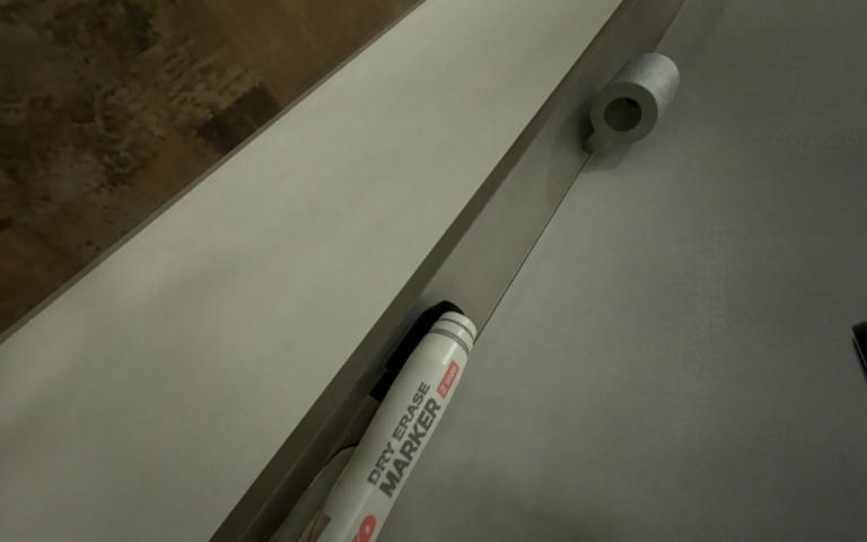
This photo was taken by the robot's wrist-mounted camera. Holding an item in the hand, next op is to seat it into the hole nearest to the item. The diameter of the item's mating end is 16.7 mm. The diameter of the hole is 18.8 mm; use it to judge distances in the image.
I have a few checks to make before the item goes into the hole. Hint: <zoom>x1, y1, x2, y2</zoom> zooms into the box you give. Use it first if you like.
<zoom>220, 22, 740, 542</zoom>
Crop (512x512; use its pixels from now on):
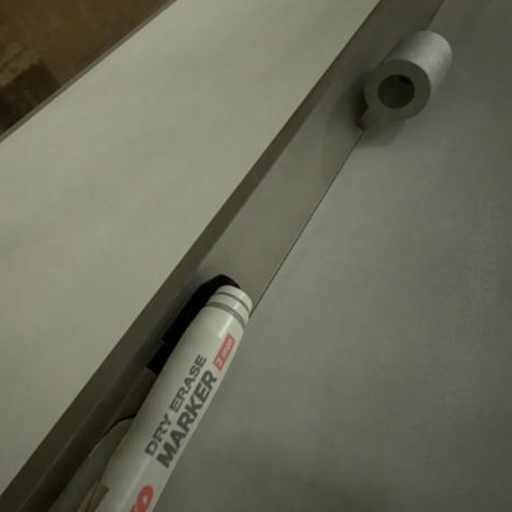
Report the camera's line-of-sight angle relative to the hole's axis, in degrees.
29
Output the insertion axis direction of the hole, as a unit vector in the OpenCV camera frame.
[0.59, -0.65, 0.47]
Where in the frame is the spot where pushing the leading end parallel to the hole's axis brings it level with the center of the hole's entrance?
(395, 91)
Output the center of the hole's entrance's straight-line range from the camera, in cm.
23.8 cm
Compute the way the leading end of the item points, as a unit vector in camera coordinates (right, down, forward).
[0.46, -0.66, 0.60]
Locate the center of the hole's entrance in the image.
(395, 92)
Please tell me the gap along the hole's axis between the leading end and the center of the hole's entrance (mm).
156.3
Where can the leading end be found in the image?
(234, 298)
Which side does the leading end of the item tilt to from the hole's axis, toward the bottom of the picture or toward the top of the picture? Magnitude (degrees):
5° down
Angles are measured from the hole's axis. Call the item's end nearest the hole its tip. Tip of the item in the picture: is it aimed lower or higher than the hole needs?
lower
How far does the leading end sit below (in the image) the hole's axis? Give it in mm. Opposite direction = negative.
-0.1
